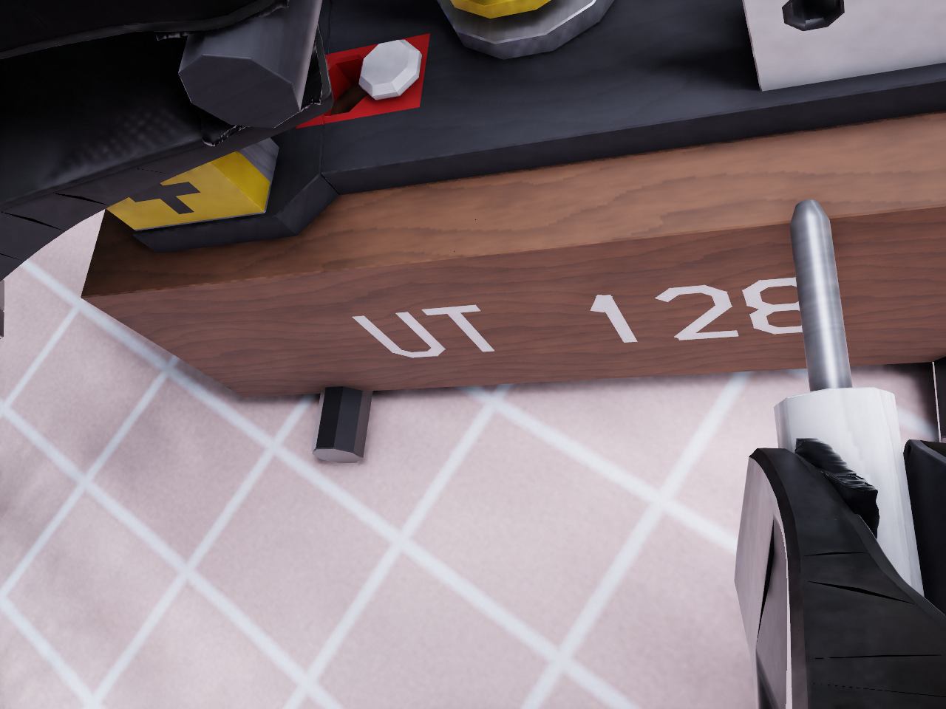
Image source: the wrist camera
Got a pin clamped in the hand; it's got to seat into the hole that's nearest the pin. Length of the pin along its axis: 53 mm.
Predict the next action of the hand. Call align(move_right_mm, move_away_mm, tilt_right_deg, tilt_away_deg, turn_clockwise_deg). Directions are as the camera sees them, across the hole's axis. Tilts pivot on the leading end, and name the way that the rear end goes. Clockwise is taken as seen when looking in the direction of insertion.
align(1.8, -2.8, -5, -10, 0)
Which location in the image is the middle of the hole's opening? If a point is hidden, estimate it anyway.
(813, 9)
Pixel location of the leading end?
(806, 202)
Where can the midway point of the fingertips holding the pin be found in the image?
(834, 505)
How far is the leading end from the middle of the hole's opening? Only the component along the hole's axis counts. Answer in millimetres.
29.2 mm
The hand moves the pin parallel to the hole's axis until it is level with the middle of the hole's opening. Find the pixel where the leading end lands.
(799, 25)
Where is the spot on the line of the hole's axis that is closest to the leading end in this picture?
(821, 189)
